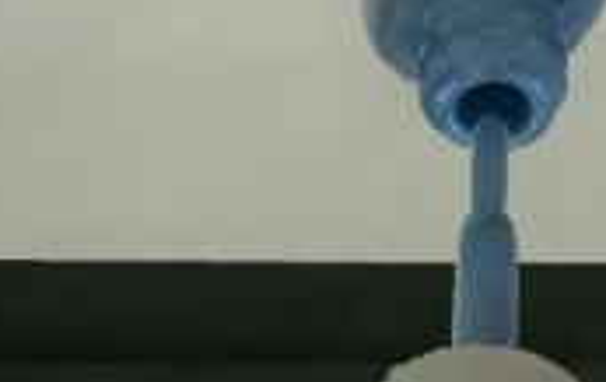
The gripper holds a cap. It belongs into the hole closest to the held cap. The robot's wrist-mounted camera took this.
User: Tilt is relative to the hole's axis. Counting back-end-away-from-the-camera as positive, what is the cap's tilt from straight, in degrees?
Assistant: -4.0 degrees
